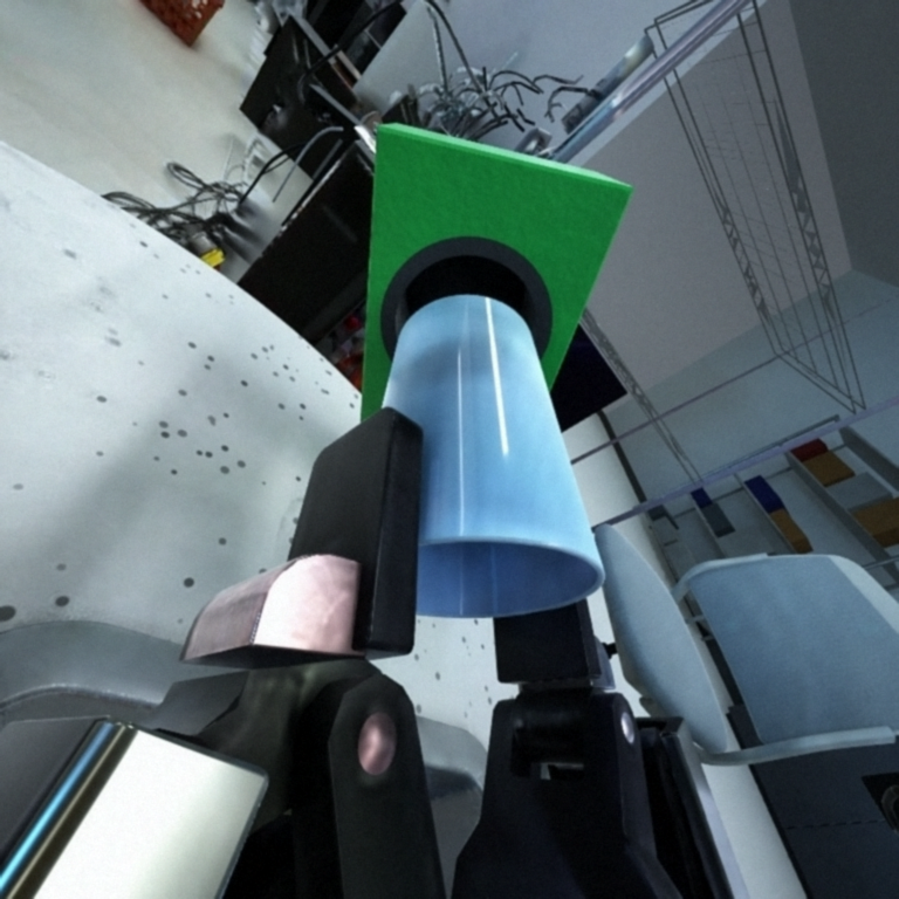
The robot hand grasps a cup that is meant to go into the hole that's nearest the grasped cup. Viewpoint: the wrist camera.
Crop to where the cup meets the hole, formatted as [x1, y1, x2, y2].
[100, 180, 660, 740]
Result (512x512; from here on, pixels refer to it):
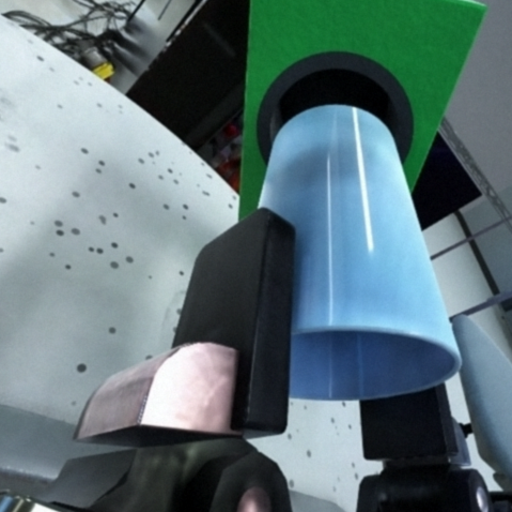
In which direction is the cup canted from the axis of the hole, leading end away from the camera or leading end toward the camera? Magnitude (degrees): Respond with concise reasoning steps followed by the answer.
If it were straight, the cup would be seen about 26° from end-on
It's seen about 41° from end-on
Its tail end leans 41 - 26 = 15° away from the camera, so its leading end points toward the camera
So: toward, 15 degrees
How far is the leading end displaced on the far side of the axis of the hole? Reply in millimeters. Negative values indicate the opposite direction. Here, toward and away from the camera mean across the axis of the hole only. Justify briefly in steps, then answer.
Leading end at (333, 157), hole at (334, 138)
Gap along the axis ≈ 16.4 mm
Pushed straight in, it lands at (332, 136)
Its miss has a component of 2.0 px toward the camera
Scale that way ≈ 2.77 px/mm
Offset = 2.0 / 2.77 = 0.7 mm
So: -0.7
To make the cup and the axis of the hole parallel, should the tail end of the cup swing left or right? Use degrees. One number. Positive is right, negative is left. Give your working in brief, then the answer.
Leading end at (333, 157)
50 mm back along its center line: (337, 303)
If it were straight, that would be at (335, 268)
The difference has a component of 0.5 px right
At about 4.57 px/mm, that's 0.5 / 4.57 = 0.1 mm
Its tail end leans asin(0.1 / 50) = 0° that way
So: 0
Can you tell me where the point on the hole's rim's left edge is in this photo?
(270, 140)
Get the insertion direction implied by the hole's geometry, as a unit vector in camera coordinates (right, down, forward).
[0.02, -0.64, 0.77]
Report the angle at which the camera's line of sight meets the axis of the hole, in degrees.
23 degrees
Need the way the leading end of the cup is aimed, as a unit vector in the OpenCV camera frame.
[0.00, -0.82, 0.58]
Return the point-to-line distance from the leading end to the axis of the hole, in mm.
0.9 mm
